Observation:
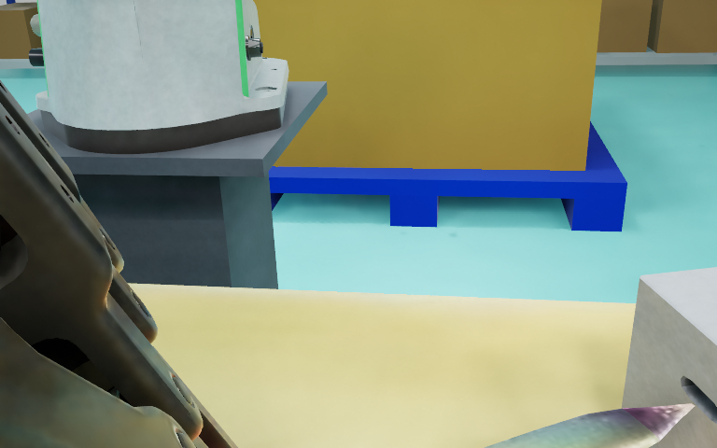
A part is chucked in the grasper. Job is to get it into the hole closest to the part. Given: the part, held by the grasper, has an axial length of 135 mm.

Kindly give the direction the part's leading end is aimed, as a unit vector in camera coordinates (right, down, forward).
[0.92, -0.19, 0.33]
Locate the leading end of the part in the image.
(693, 404)
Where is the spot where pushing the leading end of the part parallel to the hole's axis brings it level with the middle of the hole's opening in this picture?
(700, 403)
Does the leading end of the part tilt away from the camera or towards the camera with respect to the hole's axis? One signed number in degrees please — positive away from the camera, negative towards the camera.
9
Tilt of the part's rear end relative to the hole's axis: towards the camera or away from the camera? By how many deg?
towards, 9 deg
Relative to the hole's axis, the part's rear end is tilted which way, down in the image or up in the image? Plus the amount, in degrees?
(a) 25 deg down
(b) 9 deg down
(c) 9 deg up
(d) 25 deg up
b
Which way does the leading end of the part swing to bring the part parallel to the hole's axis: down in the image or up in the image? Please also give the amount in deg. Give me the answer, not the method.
down, 9 deg
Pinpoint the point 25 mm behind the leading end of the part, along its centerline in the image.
(601, 437)
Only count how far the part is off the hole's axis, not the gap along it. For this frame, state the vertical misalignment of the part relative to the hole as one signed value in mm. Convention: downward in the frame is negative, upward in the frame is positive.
-0.8 mm
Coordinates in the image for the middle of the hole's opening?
(700, 399)
